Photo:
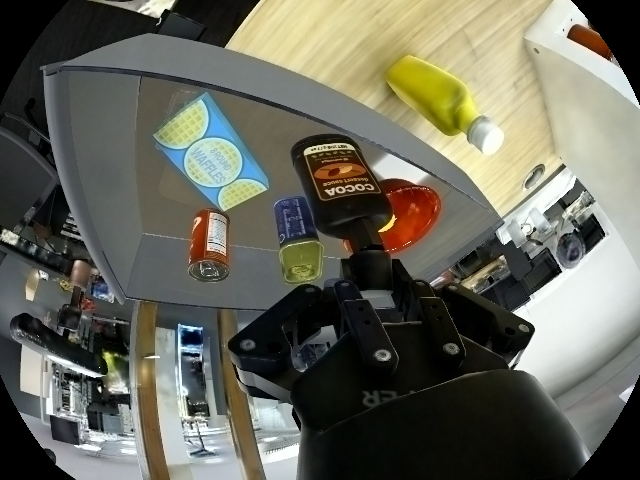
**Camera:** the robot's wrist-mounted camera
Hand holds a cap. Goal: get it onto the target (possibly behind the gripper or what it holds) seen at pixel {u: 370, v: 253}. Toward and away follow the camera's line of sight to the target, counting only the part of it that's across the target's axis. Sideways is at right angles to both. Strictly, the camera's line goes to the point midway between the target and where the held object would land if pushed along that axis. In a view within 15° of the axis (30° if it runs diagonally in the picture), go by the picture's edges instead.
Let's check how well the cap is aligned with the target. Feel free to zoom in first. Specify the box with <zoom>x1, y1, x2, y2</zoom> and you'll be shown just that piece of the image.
<zoom>320, 200, 420, 300</zoom>
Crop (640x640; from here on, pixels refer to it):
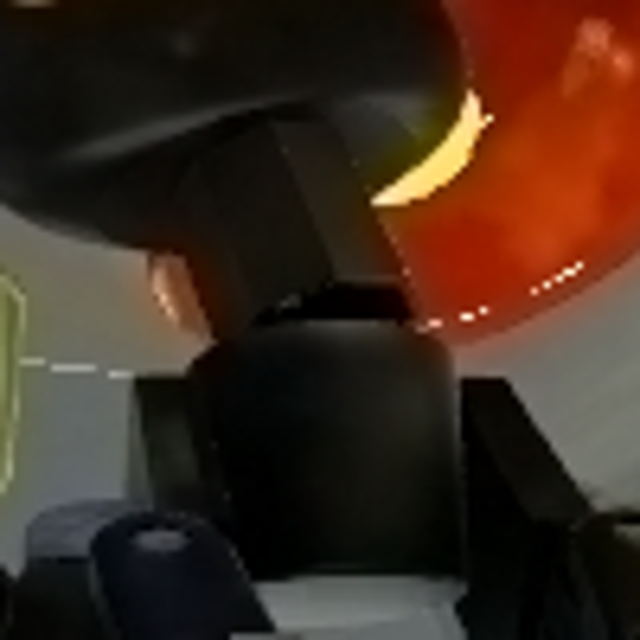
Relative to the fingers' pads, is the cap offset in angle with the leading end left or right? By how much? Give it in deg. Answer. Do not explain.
0 degrees
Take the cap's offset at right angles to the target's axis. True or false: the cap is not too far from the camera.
True
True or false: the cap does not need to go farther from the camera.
False
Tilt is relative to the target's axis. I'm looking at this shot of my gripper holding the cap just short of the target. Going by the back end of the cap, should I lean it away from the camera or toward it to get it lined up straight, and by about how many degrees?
Toward the camera, 7°
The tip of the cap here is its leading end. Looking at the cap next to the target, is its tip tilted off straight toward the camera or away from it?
Its tip is tilted off toward the camera.
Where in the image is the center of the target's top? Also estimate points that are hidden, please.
(325, 339)
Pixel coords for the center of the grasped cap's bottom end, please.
(320, 368)
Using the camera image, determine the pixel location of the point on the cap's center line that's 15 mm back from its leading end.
(326, 499)
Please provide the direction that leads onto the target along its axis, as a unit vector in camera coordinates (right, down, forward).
[-0.22, -0.78, 0.58]
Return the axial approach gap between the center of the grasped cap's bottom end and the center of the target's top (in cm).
0.61
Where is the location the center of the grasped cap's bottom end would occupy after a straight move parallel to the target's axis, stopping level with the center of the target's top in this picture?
(302, 323)
